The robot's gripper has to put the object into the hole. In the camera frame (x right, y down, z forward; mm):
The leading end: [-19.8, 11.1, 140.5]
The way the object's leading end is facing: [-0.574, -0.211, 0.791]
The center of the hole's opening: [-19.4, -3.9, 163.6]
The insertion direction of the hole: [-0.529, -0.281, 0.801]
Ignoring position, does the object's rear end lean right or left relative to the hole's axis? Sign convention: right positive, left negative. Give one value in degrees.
+3
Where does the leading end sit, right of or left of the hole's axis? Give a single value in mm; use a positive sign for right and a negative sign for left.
-14.5
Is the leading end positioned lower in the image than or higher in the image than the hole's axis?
lower
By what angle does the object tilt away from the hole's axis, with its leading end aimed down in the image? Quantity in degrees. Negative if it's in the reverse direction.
+4
